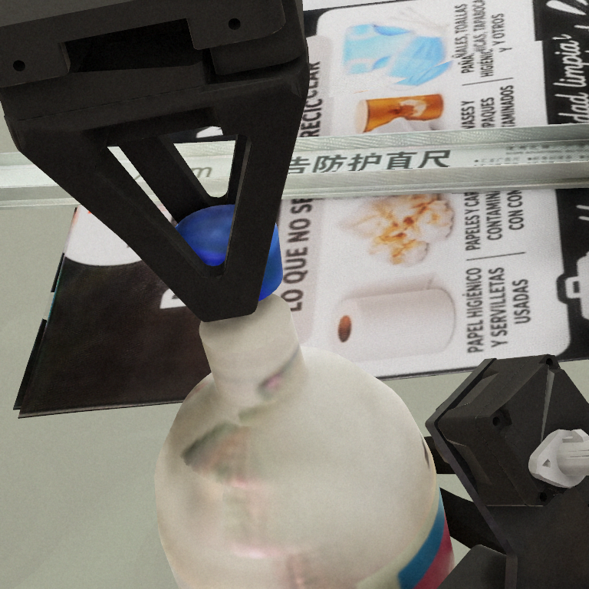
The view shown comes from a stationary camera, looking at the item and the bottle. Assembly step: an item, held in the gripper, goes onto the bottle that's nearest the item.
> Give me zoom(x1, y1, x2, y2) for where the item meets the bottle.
zoom(130, 170, 340, 380)
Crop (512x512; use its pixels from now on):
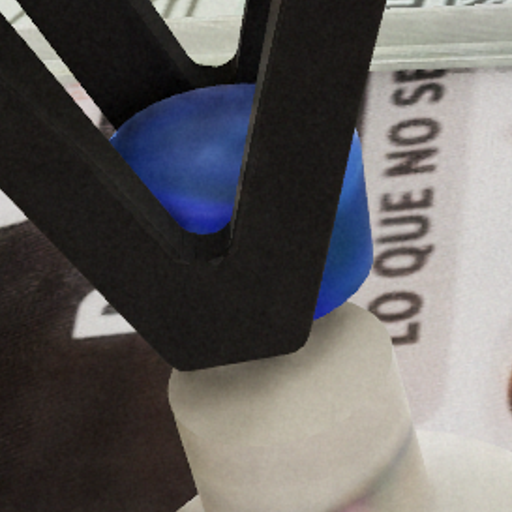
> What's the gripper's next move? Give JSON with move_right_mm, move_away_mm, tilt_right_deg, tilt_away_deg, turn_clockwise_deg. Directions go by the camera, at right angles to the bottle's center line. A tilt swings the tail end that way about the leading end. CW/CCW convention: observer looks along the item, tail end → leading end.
{"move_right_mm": 0.7, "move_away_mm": -12.9, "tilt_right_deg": -7, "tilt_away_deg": -4, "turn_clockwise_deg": 0}
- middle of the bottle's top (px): [279, 369]
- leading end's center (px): [241, 266]
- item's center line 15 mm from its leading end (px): [224, 145]
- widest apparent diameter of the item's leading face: 264 px
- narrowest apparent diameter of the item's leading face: 140 px
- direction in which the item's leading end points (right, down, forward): [0.10, 0.83, 0.55]
